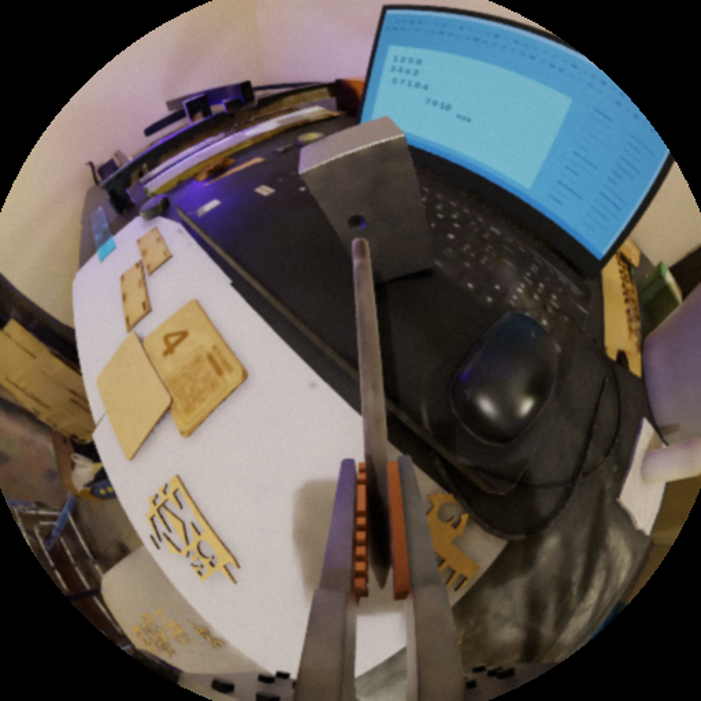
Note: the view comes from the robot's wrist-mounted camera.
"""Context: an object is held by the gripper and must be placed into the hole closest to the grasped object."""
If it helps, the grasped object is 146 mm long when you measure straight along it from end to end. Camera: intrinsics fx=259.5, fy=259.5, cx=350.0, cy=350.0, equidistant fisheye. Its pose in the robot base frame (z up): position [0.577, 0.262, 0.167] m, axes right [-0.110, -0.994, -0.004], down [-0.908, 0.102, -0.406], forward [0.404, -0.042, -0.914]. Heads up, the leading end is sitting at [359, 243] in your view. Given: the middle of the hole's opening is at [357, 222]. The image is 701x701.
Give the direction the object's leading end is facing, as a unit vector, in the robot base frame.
[1.00, -0.07, 0.00]

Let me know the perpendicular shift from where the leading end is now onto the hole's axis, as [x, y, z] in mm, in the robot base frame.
[0.0, -0.7, 0.0]

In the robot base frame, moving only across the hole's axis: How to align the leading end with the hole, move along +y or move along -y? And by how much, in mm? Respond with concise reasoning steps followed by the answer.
Move right ≈ 0.7 mm, along [0.00, -0.99, 0.17]
Move to the far side ≈ 0.1 mm, along [0.00, -0.17, -0.99]
y: 0.7 × -0.99 + 0.1 × -0.17 = -0.7 mm
Answer: -y, 0.7 mm

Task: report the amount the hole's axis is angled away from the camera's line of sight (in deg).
39°

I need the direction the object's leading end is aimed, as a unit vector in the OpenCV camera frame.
[-0.04, -0.91, 0.40]

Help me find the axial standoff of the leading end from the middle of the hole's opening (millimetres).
16.8 mm

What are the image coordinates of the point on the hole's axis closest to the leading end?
[361, 243]

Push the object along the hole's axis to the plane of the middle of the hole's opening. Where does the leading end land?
[355, 223]
